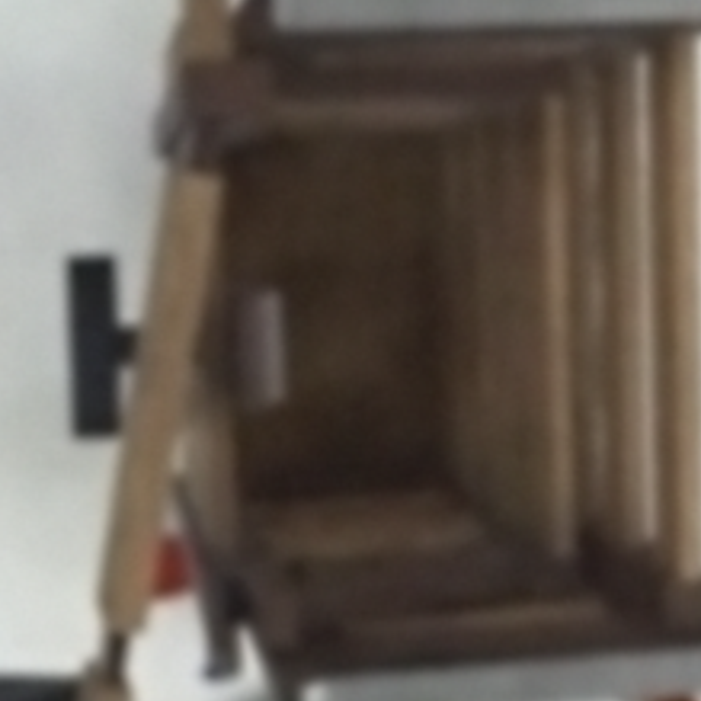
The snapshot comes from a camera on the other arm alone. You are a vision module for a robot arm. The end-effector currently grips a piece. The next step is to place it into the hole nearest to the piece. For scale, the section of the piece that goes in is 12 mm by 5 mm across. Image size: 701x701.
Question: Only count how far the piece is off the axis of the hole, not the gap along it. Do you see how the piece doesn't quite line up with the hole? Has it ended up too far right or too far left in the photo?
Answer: It's ended up too far left.
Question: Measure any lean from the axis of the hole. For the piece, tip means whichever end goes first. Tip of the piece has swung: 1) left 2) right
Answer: 2
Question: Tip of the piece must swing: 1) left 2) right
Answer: 1
